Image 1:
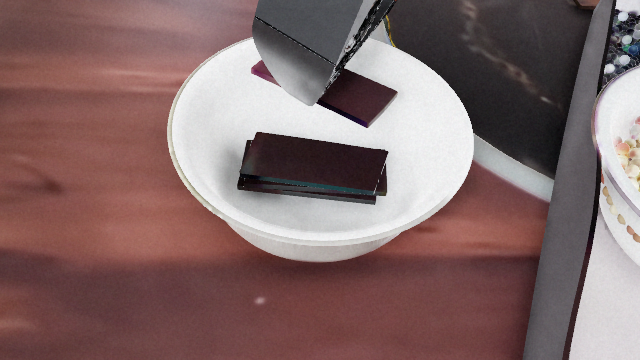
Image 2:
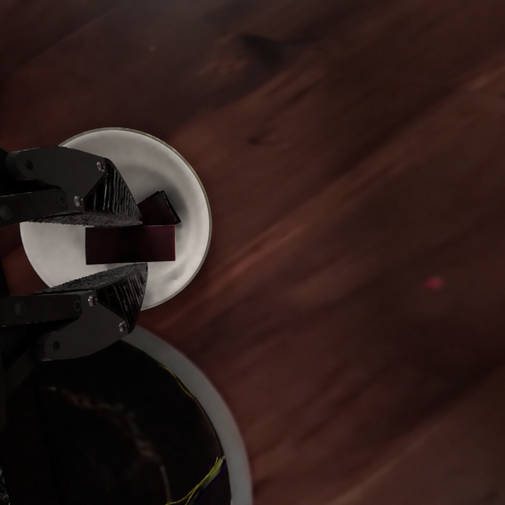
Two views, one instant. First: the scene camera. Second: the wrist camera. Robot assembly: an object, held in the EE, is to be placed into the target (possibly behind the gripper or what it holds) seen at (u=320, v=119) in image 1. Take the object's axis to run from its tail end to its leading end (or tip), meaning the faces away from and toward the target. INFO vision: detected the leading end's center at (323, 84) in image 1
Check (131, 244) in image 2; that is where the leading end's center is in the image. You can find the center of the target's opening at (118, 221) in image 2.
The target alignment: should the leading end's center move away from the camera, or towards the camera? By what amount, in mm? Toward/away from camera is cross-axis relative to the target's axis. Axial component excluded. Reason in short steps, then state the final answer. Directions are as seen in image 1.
Image 1: leading end at (323, 84), target at (320, 119)
Image 2: leading end at (131, 244), target at (118, 221)
Let g be the gap along the axis, d the offset away from image 1's camera, and s the offset to the right in image 1
s ≈ -0.2 mm
In image 1 it looks 13.2 mm out along the axis: 0.73 g + 0.69 d = 13.2
In image 2 it looks -8.4 mm out along the axis: 0.26 g - 0.58 d + 0.78 s = -8.4
Solving: g = 3.3 mm, d = 15.7 mm
Answer: towards, 15.7 mm
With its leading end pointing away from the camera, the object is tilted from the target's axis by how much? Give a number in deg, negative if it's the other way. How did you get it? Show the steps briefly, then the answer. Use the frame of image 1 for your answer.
If it were straight, the object would be seen about 50° from end-on
It's seen about 50° from end-on
Its tail end leans 50 - 50 = 0°
Answer: 0
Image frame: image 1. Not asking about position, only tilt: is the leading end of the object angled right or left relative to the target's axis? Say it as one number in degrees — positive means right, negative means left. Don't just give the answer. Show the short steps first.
Leading end at (323, 84)
10 mm back along its center line: (325, 63)
If it were straight, that would be at (325, 63)
The difference has a component of 0.2 px right
At about 2.74 px/mm, that's 0.2 / 2.74 = 0.1 mm
Its tail end leans asin(0.1 / 10) = 1° that way, so its leading end points left
Answer: -1
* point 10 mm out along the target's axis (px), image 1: (322, 98)
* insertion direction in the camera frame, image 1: [-0.06, 0.65, 0.76]
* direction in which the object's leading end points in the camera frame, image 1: [-0.07, 0.65, 0.76]
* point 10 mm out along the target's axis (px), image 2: (114, 221)
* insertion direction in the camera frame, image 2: [-0.12, -0.06, 0.99]
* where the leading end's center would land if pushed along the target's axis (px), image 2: (133, 244)
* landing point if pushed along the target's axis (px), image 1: (322, 91)
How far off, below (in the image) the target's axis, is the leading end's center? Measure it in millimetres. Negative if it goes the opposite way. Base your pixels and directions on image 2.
13.6
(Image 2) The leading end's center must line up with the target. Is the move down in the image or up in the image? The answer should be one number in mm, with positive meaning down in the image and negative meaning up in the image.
-13.6
